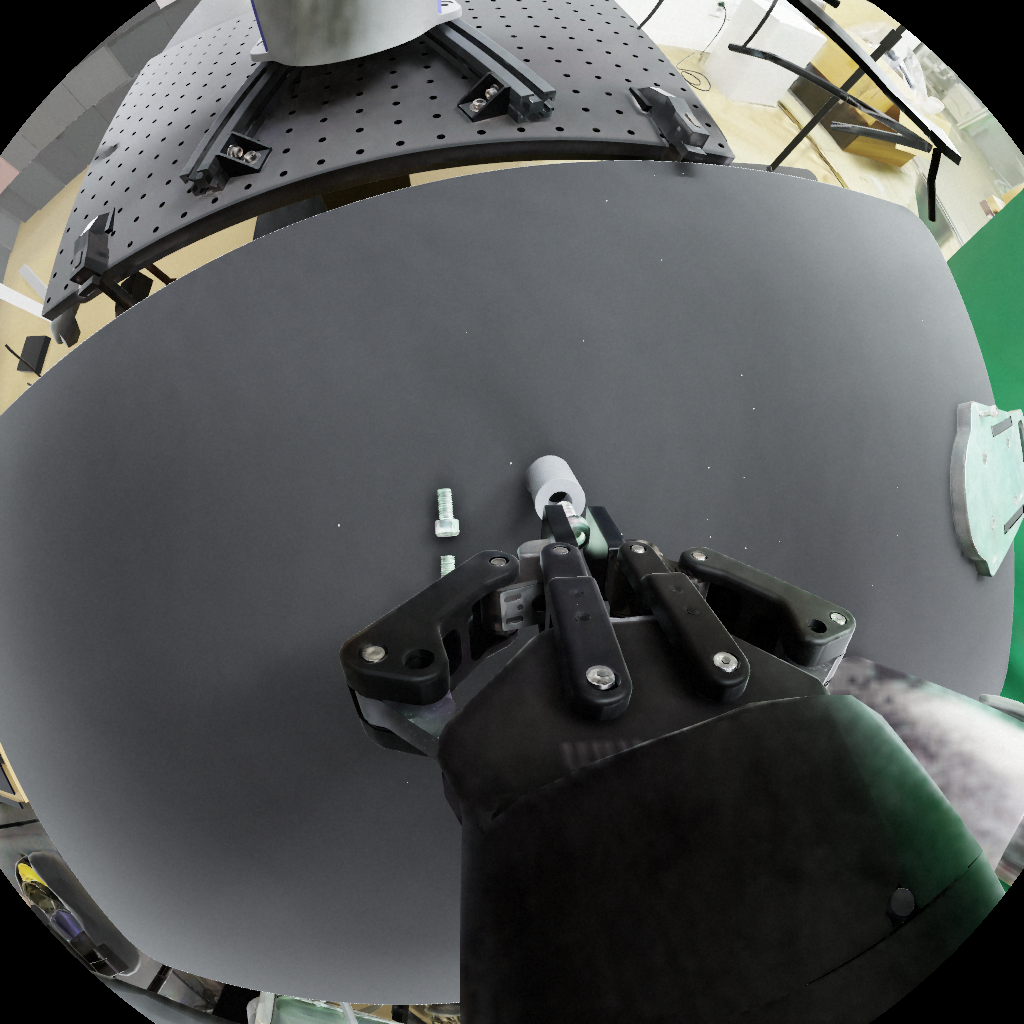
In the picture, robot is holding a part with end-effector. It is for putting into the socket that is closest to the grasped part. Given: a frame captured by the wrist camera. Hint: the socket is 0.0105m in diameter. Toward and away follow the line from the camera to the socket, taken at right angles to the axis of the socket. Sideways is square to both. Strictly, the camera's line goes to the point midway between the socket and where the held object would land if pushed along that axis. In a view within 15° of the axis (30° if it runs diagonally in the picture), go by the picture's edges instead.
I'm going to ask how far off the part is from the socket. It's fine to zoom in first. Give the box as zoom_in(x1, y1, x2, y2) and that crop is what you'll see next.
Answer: zoom_in(510, 460, 610, 560)
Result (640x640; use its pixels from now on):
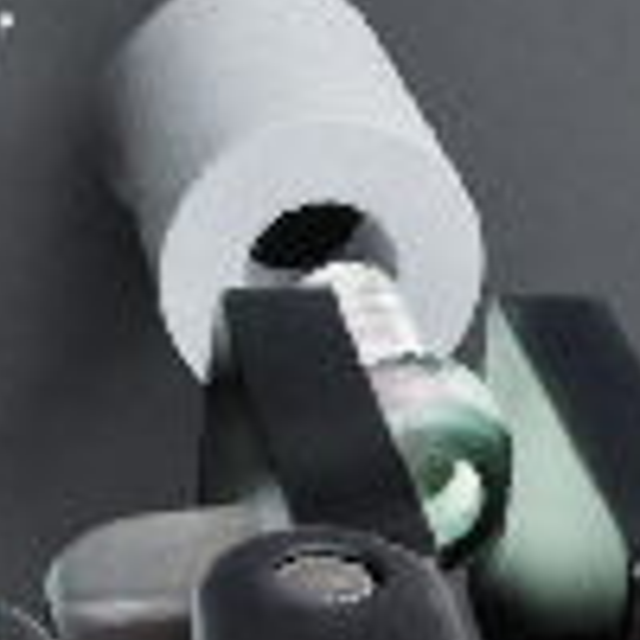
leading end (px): [342, 313]
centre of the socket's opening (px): [322, 275]
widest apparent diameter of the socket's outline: 159 px
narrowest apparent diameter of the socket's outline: 145 px
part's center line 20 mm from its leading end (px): [413, 467]
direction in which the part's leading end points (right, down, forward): [-0.11, -0.47, 0.88]
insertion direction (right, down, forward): [-0.05, -0.39, 0.92]
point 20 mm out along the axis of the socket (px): [372, 398]
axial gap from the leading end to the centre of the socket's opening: 1.5 mm
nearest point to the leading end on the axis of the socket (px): [325, 283]
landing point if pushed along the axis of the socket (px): [339, 304]

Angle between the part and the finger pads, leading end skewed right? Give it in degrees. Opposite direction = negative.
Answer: -4

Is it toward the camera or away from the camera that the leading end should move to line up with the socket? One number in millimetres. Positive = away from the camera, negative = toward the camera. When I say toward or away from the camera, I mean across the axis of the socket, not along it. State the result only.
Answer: -2.5

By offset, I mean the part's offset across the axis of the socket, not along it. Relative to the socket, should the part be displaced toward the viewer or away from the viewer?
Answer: Toward the viewer

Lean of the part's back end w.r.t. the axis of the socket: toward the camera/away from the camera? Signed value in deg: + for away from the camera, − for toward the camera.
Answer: 6
